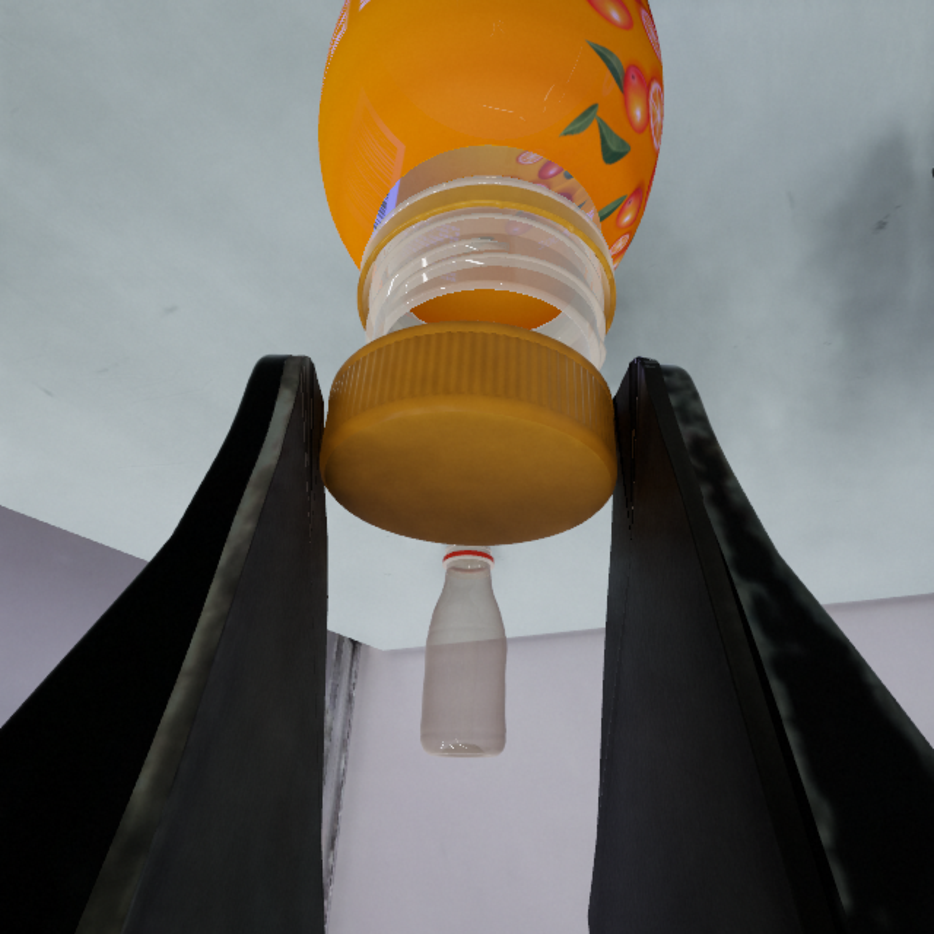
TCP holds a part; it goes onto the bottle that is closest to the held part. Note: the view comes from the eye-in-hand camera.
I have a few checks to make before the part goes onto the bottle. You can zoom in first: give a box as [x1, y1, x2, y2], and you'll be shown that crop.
[250, 70, 730, 550]
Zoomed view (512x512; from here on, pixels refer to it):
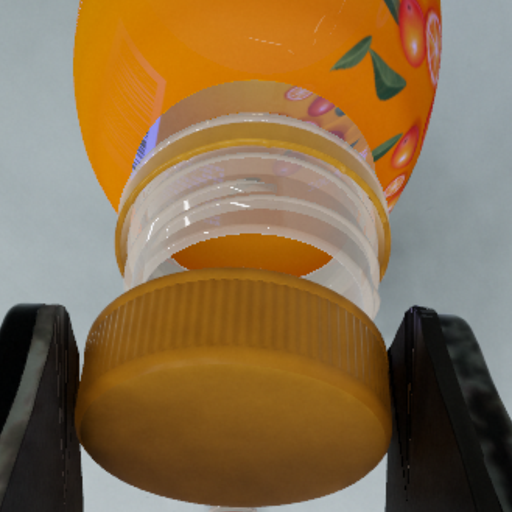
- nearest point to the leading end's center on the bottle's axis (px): (250, 363)
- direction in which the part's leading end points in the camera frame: [0.04, -0.87, 0.50]
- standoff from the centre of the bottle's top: 7 mm
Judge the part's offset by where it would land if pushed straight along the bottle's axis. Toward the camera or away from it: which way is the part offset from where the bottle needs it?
Away
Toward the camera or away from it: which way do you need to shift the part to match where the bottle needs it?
Toward
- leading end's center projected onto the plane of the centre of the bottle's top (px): (236, 331)
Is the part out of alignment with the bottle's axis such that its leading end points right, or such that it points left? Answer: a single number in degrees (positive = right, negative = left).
+1
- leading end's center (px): (235, 372)
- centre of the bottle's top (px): (250, 321)
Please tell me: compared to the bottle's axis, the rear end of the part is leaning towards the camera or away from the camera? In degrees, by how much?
1° away
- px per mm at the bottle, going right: 7.3
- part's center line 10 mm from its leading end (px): (232, 438)
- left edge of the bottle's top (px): (128, 320)
